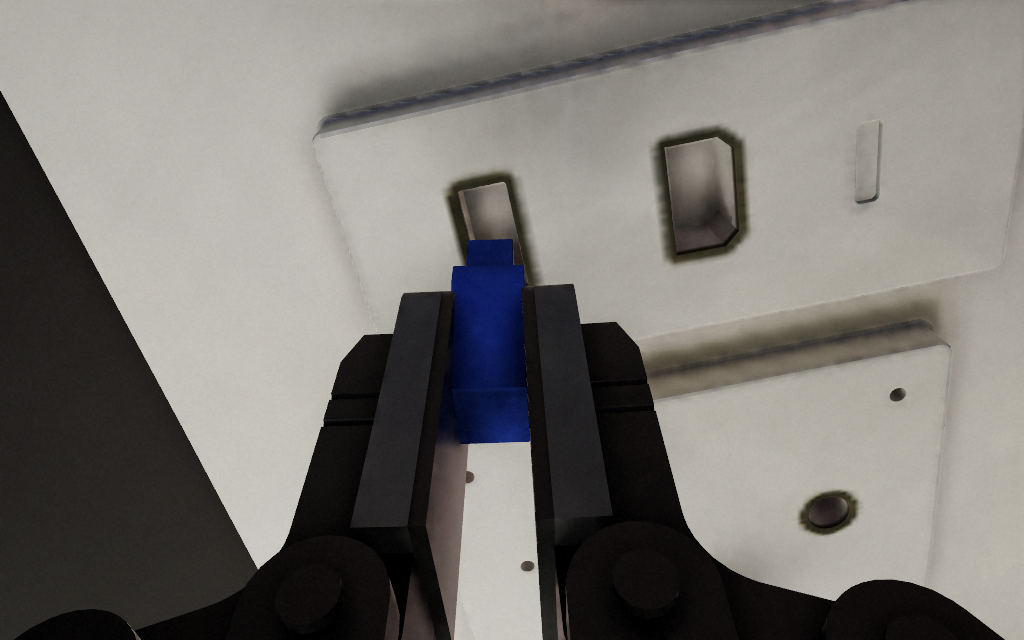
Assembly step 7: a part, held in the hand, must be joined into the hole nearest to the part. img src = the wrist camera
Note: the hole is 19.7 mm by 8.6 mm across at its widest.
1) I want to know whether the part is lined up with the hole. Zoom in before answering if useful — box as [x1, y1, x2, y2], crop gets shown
[280, 120, 640, 480]
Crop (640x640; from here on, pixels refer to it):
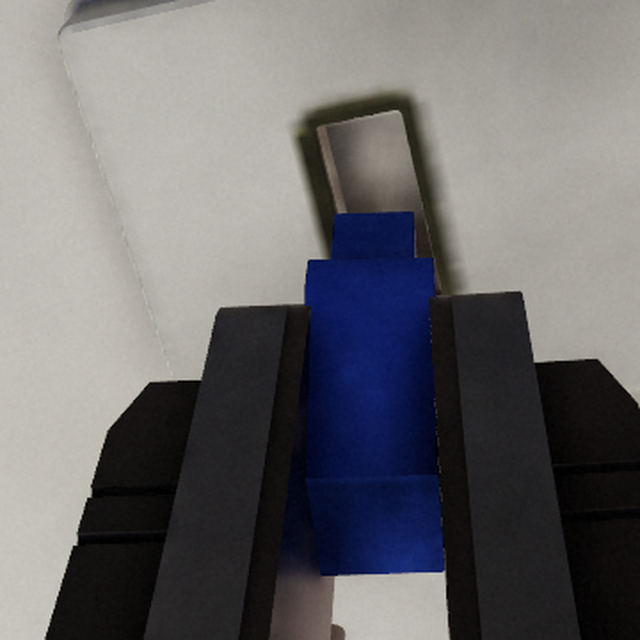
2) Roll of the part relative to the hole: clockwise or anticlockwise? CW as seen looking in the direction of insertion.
Clockwise
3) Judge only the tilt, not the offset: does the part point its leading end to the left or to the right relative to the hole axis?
Right
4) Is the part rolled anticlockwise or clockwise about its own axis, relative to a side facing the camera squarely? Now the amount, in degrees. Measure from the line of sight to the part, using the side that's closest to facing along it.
Anticlockwise, 6°
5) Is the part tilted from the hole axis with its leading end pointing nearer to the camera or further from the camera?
Nearer
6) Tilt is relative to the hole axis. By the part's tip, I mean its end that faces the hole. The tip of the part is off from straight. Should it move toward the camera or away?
away
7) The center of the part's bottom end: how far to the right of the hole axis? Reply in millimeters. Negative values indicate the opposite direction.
-0.2
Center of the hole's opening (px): (381, 214)
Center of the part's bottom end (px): (382, 301)
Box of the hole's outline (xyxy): [315, 111, 441, 310]
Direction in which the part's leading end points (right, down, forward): [-0.01, -0.62, 0.79]
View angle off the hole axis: 21°
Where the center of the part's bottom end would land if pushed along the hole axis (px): (379, 214)
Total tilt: 11°
